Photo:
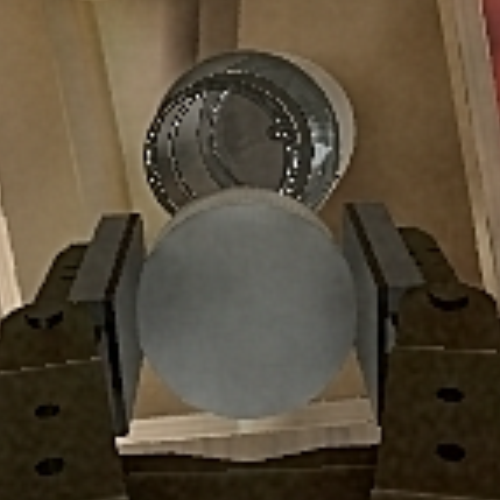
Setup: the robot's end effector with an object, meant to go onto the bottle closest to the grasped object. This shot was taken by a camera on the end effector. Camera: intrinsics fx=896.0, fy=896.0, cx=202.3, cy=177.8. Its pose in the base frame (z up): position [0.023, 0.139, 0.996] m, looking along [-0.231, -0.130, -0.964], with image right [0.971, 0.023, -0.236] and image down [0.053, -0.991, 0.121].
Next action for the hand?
Swing the object's back end 11° to the left, pivoting on its leading end. Move the object 1.12 cm to the left and 2.03 cm toward the top of the picture. Then slide it straight on.
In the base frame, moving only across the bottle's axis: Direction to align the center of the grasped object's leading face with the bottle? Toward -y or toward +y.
+y
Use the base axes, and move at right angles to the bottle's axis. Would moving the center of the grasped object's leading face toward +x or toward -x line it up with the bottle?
-x
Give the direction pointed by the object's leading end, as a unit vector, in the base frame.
[-0.20, -0.01, -0.98]
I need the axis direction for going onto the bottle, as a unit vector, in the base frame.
[0.00, 0.00, -1.00]
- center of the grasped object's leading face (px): (244, 285)
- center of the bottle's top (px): (216, 159)
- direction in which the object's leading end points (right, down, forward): [0.04, -0.12, 0.99]
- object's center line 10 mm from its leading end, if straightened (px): (233, 299)
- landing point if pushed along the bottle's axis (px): (268, 256)
